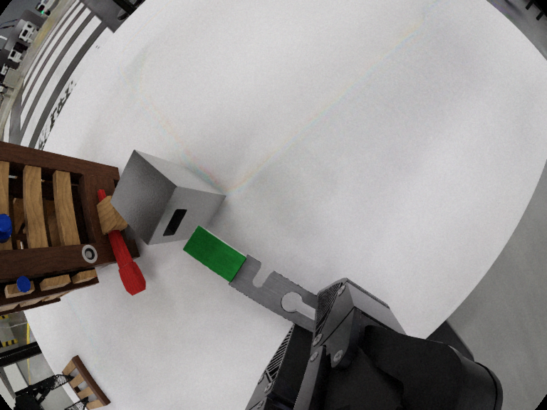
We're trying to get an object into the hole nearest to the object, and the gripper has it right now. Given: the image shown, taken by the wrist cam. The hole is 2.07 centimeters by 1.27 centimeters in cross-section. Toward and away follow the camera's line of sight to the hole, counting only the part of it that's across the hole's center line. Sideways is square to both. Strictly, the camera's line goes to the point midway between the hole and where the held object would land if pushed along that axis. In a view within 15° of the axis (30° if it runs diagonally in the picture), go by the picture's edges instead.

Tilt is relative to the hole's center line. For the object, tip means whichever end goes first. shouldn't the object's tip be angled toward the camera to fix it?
no

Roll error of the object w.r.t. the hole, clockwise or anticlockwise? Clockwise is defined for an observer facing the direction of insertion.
Clockwise

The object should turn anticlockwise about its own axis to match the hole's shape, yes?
Yes

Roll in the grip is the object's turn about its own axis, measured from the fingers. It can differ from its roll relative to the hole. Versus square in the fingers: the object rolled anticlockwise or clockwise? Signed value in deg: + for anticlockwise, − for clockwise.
-15

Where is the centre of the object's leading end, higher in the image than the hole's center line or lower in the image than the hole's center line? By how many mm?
0.2 mm higher

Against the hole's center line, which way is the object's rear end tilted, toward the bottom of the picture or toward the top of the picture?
Up

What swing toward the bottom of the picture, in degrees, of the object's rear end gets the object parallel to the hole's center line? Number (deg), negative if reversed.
5

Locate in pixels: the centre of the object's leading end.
(192, 237)

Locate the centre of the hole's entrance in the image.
(175, 222)

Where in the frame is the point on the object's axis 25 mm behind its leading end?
(225, 260)

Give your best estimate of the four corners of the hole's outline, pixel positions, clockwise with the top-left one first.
(176, 208), (187, 209), (174, 234), (162, 236)

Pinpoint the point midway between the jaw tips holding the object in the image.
(322, 317)

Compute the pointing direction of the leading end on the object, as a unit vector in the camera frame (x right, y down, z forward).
[-0.84, -0.54, 0.04]

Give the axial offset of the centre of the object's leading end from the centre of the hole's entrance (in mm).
16.2
